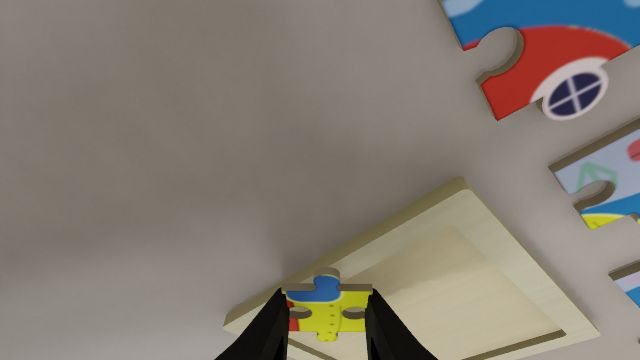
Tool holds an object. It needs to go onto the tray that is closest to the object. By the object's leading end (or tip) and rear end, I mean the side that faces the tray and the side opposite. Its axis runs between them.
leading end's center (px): [327, 305]
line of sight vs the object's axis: 62.5°
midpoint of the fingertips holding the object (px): [327, 301]
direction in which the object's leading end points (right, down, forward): [0.02, -0.64, 0.76]
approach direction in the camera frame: [0.02, -0.63, 0.78]
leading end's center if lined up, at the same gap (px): [410, 335]
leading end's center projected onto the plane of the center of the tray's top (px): [327, 295]
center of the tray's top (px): [408, 325]

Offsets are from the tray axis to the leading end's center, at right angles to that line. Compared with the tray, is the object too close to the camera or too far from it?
Too close

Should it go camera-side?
No.

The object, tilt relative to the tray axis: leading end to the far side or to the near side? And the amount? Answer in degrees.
1.3° to the near side

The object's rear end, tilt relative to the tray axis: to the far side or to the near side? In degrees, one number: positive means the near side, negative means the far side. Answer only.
-1.3

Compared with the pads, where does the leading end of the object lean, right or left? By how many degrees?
Hard to tell from this view: somewhere between 8.0° left and 24.0° right. A closer look or another angle would help.
